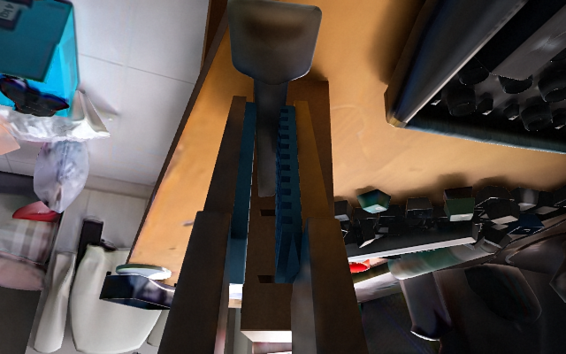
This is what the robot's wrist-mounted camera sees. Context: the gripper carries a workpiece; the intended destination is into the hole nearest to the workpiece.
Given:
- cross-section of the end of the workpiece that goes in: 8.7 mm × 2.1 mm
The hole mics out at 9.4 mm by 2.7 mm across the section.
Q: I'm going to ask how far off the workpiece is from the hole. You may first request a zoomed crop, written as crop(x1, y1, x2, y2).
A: crop(200, 100, 350, 250)
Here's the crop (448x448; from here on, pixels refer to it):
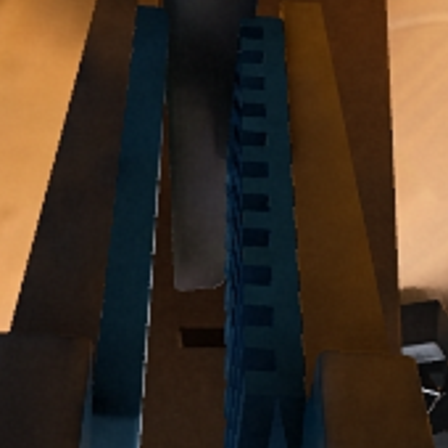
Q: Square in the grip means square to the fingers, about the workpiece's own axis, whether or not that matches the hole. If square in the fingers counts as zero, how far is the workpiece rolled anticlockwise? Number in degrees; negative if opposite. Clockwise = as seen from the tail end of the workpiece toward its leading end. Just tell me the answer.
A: 0
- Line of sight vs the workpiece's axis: 49°
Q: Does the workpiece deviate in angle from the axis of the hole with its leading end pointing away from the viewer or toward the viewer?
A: Toward
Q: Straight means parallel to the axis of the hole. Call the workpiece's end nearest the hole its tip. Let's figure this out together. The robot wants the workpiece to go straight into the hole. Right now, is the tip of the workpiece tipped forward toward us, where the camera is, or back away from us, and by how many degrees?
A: Forward toward us, 25 degrees.
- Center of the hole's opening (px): x=215, y=337
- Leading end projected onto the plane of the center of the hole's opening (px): x=209, y=359
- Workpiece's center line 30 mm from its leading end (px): x=211, y=40
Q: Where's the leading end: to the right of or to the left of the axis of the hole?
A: Left
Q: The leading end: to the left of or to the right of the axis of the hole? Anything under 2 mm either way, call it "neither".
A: neither
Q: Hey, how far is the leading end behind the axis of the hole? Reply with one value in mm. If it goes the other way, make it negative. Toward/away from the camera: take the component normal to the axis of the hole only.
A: -2.8
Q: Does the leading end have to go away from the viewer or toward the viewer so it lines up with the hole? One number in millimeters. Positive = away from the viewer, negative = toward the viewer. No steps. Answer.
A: 2.8
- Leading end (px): x=198, y=287
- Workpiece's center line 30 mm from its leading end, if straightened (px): x=178, y=148
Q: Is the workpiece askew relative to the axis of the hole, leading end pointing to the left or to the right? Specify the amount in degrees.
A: Left, 8°
